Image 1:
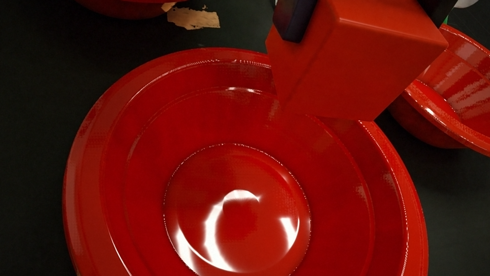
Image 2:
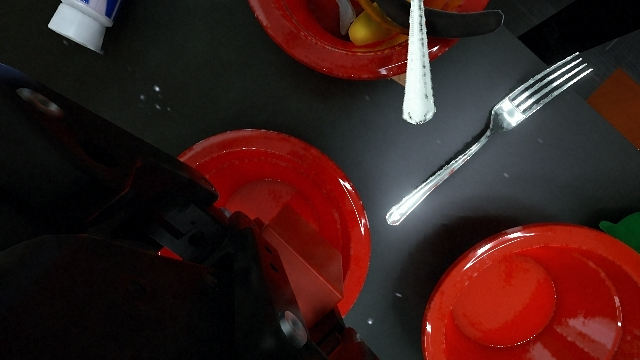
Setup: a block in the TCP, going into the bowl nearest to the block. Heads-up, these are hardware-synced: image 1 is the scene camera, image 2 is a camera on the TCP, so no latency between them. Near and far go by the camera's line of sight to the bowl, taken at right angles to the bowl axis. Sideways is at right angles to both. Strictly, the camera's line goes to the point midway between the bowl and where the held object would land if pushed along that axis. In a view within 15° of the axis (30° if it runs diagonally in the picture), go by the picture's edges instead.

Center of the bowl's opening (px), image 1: [270, 167]
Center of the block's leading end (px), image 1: [316, 81]
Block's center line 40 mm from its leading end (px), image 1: [366, 7]
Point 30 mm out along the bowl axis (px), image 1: [297, 132]
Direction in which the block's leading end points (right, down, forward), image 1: [-0.30, 0.56, 0.77]
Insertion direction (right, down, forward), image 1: [-0.30, 0.56, 0.77]
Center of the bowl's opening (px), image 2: [252, 248]
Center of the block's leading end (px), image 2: [289, 253]
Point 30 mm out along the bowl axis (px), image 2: [237, 266]
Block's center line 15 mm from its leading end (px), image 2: [284, 264]
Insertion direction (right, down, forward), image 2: [0.06, -0.12, 0.99]
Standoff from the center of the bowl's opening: 31.0 mm
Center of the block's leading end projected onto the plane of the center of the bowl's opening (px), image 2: [297, 235]
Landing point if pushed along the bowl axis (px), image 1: [289, 120]
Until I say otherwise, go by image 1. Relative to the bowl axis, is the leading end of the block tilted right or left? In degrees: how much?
0°
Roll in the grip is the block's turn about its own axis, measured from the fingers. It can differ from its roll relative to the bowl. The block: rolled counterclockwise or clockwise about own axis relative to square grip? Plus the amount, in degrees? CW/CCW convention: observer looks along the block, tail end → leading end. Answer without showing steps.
Counterclockwise, 3°
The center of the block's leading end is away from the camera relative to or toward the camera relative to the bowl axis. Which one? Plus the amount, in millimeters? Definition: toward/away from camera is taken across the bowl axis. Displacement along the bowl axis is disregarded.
Away, 34.8 mm
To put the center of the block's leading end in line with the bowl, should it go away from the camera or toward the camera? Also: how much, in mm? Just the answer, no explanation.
Toward, 34.8 mm
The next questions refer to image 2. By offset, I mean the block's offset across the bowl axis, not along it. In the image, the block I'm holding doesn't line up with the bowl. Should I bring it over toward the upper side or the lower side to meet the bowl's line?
lower
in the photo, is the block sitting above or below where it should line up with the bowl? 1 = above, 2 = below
1
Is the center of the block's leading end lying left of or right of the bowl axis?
Right
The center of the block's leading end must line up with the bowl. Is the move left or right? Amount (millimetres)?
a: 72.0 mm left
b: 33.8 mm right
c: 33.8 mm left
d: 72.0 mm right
c
